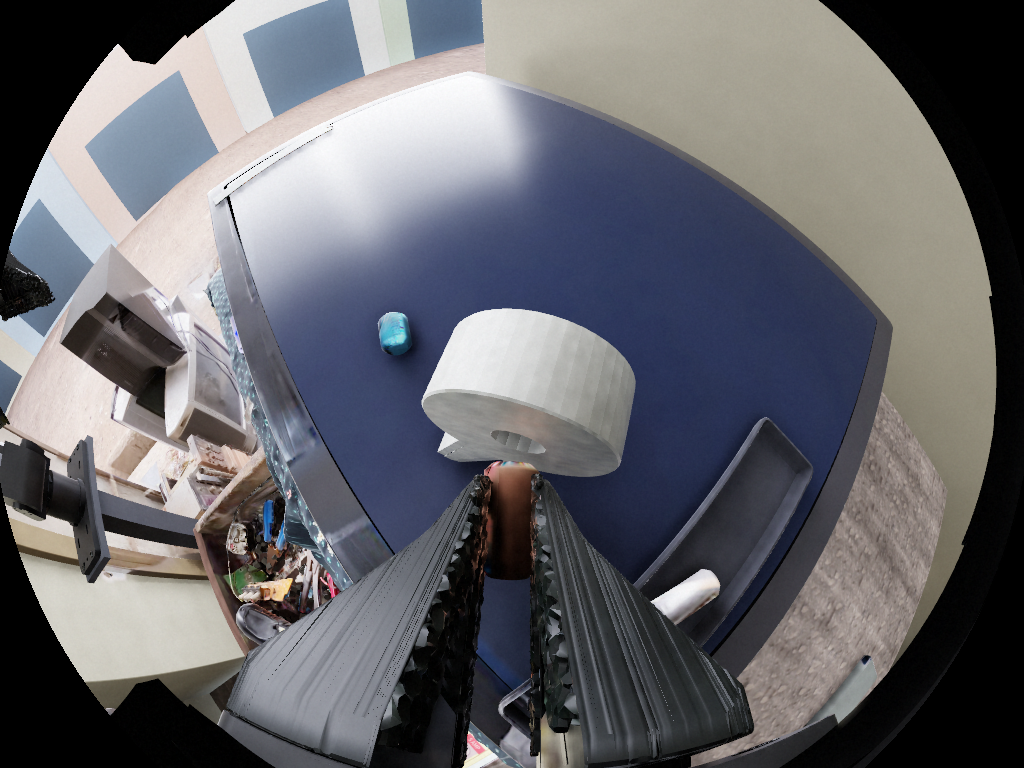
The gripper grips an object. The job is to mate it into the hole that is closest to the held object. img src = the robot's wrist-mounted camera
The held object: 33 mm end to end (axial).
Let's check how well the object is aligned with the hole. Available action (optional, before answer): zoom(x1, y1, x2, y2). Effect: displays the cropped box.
zoom(340, 420, 600, 680)
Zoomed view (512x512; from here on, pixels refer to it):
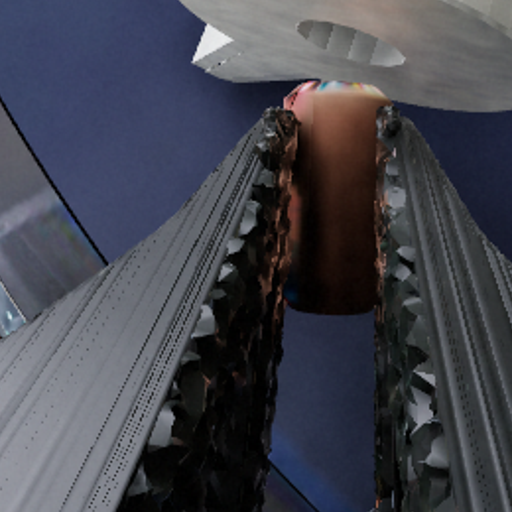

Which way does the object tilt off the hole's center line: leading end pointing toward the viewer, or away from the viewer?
Toward

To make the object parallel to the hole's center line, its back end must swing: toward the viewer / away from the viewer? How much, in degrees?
3 deg toward

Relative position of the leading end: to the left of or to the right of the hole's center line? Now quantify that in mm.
0.5 mm right

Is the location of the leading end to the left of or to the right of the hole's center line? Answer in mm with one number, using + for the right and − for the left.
0.5

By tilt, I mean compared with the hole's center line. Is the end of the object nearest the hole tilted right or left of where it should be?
left

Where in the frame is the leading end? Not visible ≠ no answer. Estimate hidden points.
(339, 87)

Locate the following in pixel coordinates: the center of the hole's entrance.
(349, 44)

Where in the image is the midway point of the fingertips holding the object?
(337, 143)

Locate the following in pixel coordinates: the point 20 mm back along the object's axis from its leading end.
(333, 222)

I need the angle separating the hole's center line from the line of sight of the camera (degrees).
74

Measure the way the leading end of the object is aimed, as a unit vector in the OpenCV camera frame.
[0.04, -0.93, 0.37]

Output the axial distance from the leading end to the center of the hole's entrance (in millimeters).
7.2

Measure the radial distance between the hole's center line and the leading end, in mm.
1.7

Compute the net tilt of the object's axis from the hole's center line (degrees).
16
